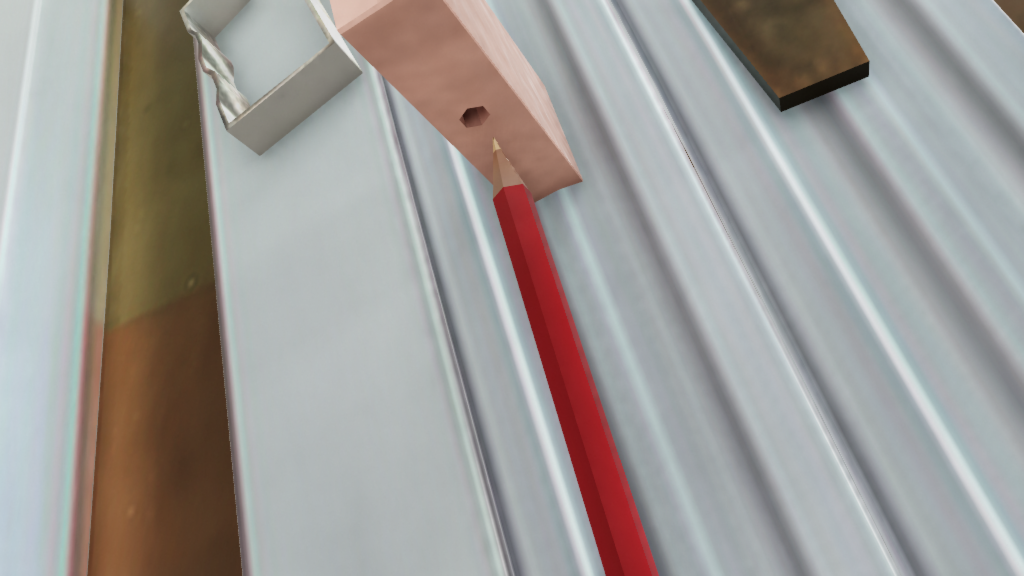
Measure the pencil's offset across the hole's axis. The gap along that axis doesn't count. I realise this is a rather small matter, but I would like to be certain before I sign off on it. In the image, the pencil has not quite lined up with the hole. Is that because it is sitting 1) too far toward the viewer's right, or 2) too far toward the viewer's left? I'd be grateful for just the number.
1
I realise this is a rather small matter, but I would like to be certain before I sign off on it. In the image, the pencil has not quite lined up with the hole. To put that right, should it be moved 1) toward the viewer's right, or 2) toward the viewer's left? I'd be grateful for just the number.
2
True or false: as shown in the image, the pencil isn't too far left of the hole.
True
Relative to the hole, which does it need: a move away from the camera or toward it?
toward
